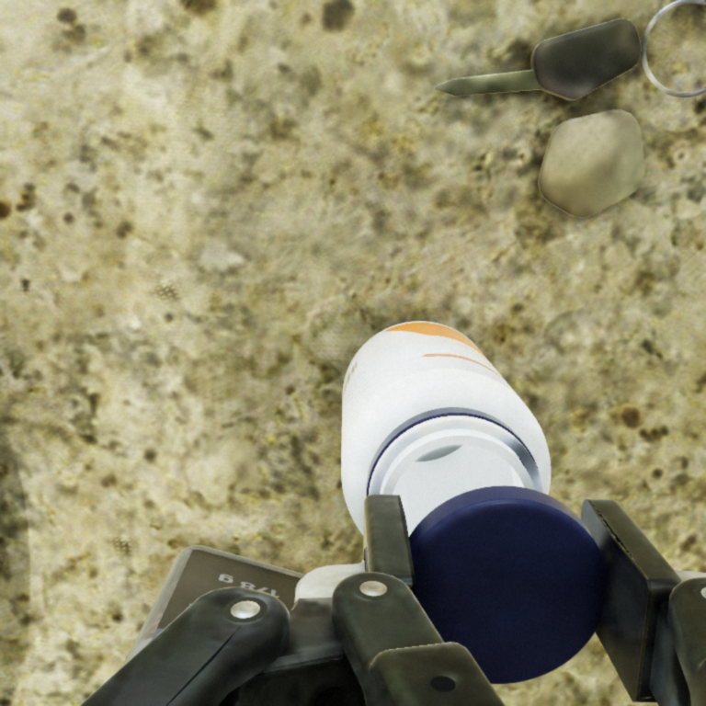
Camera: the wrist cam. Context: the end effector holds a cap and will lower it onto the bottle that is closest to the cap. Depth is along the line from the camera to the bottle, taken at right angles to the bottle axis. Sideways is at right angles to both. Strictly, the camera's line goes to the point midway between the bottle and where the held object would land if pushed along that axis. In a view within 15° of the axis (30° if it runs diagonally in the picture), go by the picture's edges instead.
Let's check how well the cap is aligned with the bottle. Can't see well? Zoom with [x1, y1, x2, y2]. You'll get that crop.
[210, 266, 650, 706]
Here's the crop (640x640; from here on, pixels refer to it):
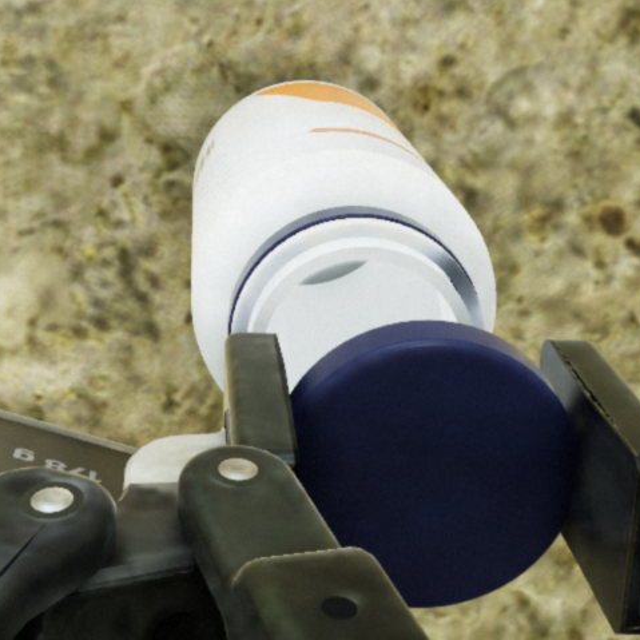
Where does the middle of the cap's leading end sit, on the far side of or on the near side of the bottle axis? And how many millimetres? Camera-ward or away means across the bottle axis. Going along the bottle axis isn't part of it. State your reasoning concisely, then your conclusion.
Leading end at [419, 453], bottle at [362, 356]
Gap along the axis ≈ 18.1 mm
Pushed straight on, it lands at [396, 396]
Its miss has a component of 49.4 px to the far side
Scale that way ≈ 6.46 px/mm
Offset = 49.4 / 6.46 = 7.6 mm
Answer: Far side, 7.6 mm
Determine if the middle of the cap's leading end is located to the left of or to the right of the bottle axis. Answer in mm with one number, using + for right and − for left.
2.6
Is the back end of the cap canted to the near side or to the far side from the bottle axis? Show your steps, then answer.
Leading end at [419, 453]
10 mm back along its center line: [433, 497]
If it were straight, that would be at [433, 491]
The difference has a component of 5.8 px to the far side
At about 7.48 px/mm, that's 5.8 / 7.48 = 0.8 mm
Its back end leans asin(0.8 / 10) = 5° that way, so its leading end points to the near side
Answer: Far side
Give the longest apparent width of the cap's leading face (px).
296 px
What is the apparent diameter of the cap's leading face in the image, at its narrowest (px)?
258 px
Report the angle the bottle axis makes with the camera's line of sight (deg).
23°
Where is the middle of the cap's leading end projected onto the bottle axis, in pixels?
[381, 409]
